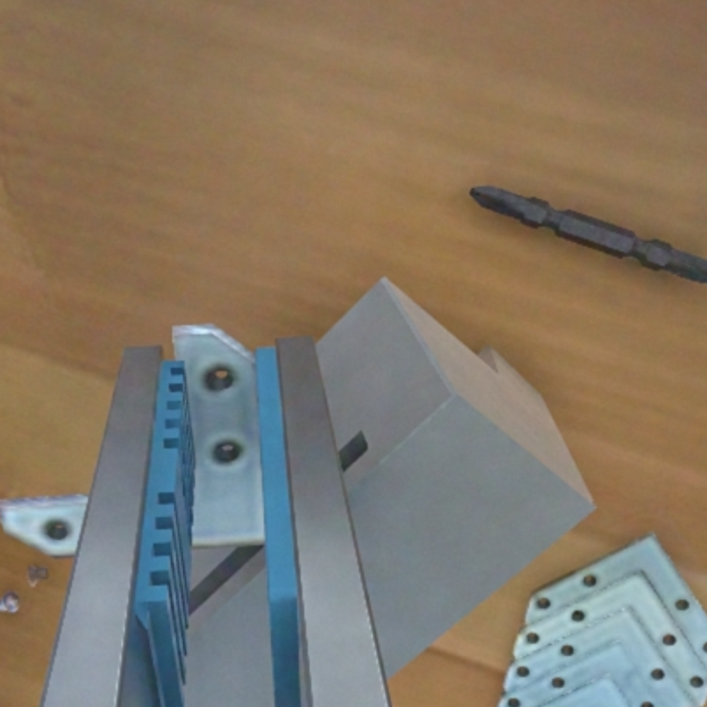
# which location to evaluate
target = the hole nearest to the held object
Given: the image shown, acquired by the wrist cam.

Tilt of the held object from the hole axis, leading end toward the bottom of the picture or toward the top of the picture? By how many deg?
up, 1°
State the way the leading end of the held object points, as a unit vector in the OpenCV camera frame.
[0.73, 0.55, 0.40]
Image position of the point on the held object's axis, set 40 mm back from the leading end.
x=86, y=426
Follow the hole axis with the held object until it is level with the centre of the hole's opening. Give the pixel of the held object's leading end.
x=275, y=542
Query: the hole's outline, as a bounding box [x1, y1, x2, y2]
[167, 429, 369, 635]
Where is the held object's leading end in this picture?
x=273, y=540
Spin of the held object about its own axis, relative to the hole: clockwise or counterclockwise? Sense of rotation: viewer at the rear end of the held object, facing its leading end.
clockwise
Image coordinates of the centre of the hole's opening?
x=262, y=535
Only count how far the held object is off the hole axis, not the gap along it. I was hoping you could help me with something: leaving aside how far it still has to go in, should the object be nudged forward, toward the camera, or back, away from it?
back
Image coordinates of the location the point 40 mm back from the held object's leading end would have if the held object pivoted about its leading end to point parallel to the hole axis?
x=87, y=424
